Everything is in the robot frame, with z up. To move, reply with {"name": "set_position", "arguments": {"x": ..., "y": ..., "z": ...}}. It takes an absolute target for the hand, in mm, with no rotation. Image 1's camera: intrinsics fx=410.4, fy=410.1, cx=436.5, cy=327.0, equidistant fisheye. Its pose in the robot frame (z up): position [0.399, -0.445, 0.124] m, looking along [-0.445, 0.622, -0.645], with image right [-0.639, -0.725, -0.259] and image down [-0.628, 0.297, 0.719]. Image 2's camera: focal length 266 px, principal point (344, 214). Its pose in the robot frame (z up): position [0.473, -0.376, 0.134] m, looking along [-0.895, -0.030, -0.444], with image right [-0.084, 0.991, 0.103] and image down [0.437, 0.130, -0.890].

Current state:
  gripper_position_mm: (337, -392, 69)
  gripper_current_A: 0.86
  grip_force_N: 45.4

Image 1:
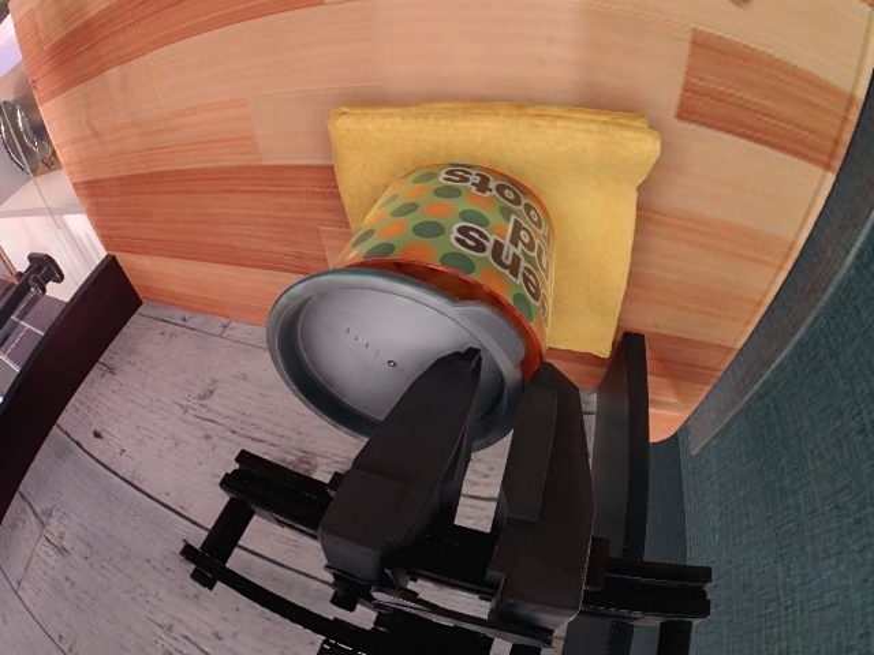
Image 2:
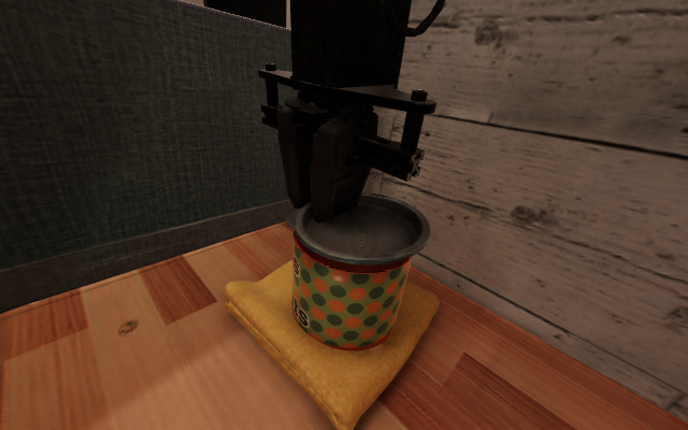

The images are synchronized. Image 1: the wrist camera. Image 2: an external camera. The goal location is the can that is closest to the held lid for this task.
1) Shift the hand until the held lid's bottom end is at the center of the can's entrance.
{"name": "set_position", "arguments": {"x": 333, "y": -395, "z": 63}}
